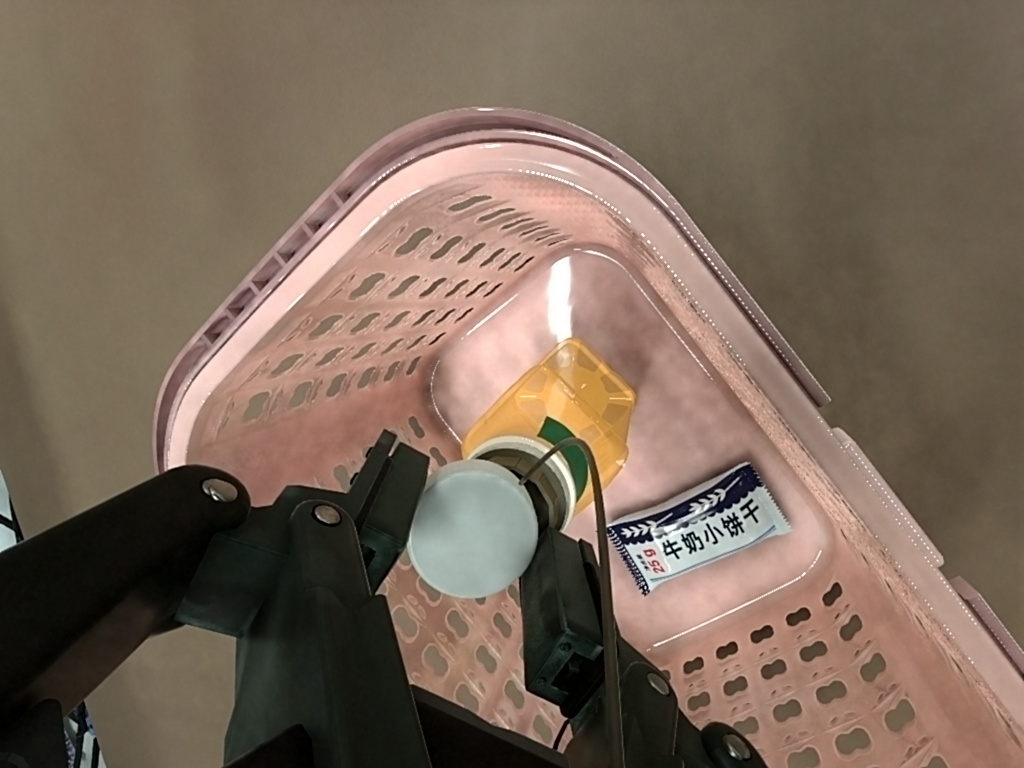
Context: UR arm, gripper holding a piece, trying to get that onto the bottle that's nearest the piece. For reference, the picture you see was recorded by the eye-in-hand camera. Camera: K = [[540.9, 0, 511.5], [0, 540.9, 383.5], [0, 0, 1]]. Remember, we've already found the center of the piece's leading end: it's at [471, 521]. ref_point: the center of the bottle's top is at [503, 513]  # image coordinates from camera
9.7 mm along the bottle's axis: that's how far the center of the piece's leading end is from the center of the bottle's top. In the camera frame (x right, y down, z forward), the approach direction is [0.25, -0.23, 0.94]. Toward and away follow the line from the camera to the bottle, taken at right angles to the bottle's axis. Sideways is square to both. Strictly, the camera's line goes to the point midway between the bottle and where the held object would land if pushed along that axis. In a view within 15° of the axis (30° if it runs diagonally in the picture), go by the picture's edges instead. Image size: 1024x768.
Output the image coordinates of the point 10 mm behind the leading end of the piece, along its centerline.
[472, 532]

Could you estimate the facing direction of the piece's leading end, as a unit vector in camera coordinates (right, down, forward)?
[-0.13, -0.09, 0.99]

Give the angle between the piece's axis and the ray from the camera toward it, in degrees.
20 deg

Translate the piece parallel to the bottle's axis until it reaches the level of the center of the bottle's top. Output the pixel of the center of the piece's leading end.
[480, 507]

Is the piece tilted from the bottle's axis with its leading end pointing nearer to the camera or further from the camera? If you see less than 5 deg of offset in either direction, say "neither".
further

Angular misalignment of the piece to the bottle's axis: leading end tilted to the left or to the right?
left
